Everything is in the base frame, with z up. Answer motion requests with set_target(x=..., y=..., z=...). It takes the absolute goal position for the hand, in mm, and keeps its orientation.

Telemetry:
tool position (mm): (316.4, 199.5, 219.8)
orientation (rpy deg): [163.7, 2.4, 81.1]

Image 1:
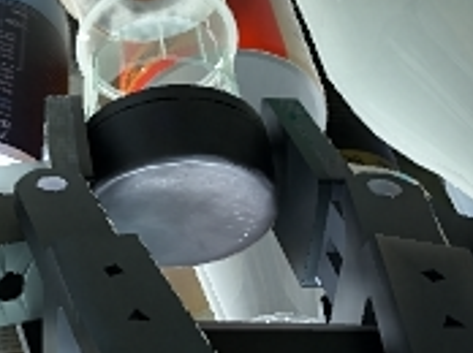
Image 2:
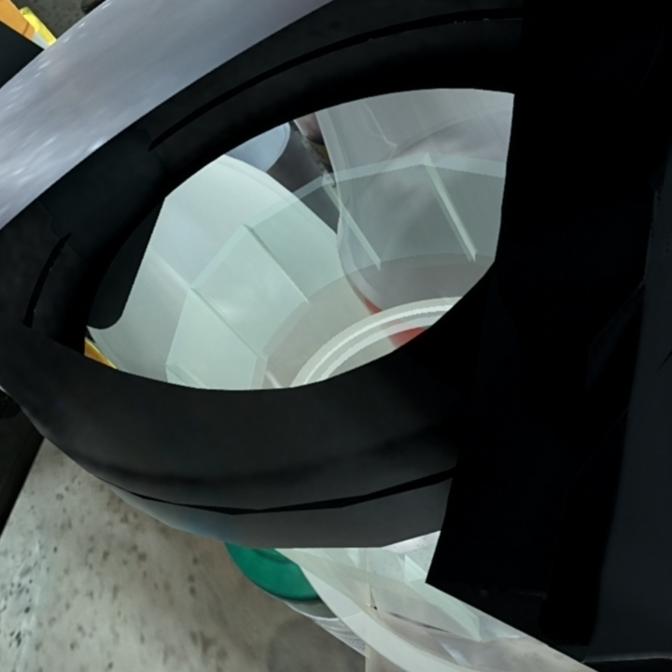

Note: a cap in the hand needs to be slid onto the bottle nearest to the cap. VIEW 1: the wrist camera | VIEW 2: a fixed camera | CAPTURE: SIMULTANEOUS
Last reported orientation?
[163.7, 2.4, 81.1]
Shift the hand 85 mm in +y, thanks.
set_target(x=316.4, y=284.5, z=219.8)
